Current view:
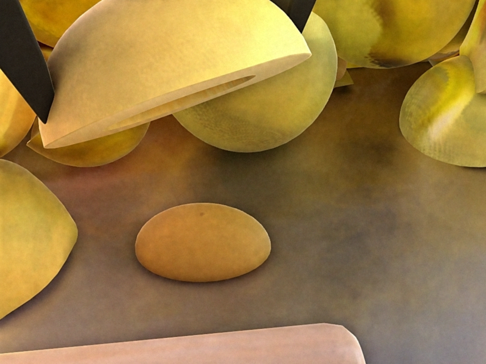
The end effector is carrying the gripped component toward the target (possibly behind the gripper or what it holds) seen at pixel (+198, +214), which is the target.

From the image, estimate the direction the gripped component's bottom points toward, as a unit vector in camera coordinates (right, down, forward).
[0.33, 0.94, 0.11]
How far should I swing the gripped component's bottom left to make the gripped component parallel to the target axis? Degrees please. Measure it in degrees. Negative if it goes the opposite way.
11.2
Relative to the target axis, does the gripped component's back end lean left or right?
Left
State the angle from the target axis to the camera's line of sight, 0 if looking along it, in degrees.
50.4
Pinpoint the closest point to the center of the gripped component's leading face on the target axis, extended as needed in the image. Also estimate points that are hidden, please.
(182, 110)
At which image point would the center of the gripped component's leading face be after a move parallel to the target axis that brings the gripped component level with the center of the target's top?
(196, 207)
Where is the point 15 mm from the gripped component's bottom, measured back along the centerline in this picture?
(159, 48)
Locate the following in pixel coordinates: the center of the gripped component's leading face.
(179, 105)
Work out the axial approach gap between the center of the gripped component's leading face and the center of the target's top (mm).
33.8
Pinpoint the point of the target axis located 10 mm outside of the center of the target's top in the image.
(194, 186)
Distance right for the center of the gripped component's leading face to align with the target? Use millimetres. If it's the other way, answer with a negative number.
0.4
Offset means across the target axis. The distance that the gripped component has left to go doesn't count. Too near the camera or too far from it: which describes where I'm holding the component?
Too far from it.
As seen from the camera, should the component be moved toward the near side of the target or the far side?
near
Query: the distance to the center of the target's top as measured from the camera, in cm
14.0 cm
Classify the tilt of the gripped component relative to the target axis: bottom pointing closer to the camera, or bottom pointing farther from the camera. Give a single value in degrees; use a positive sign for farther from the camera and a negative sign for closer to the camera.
-31.4
